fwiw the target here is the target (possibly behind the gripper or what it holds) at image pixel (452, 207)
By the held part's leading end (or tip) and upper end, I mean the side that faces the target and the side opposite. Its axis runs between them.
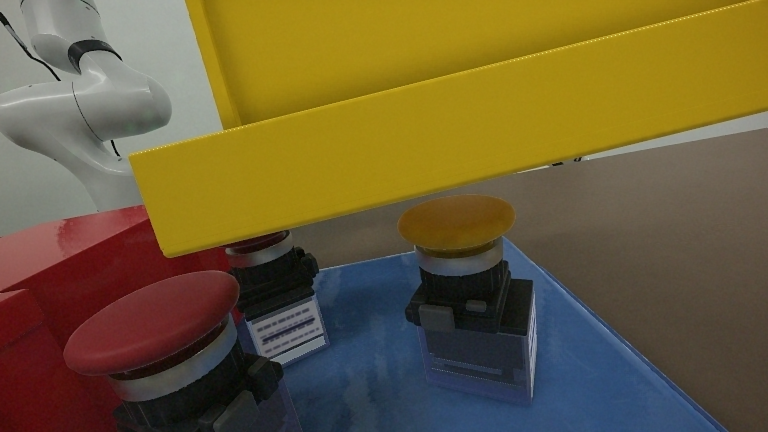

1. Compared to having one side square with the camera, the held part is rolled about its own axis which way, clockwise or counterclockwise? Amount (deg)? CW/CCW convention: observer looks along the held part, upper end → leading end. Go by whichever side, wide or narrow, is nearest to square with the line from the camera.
14° counterclockwise
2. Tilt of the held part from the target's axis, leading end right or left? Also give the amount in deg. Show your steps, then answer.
Leading end at (455, 162)
30 mm back along its center line: (435, 69)
If it were straight, that would be at (443, 65)
The difference has a component of 8.2 px left
At about 3.3 px/mm, that's 8.2 / 3.3 = 2.5 mm
Its upper end leans asin(2.5 / 30) = 5° that way, so its leading end points right
So: 5° right
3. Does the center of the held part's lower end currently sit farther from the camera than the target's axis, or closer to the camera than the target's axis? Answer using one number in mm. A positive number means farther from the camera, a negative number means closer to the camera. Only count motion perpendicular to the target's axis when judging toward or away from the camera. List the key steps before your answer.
Leading end at (455, 162), target at (452, 207)
Gap along the axis ≈ 15.4 mm
Pushed straight on, it lands at (460, 205)
Its miss has a component of 1.0 px farther from the camera
Scale that way ≈ 0.91 px/mm
Offset = 1.0 / 0.91 = 1.1 mm
So: 1.1
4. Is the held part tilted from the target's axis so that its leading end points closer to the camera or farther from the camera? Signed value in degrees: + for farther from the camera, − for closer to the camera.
-8
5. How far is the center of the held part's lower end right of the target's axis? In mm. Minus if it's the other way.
2.6
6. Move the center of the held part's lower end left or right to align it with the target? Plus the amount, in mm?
2.6 mm left
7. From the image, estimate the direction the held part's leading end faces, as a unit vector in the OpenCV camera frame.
[0.24, 0.96, 0.15]
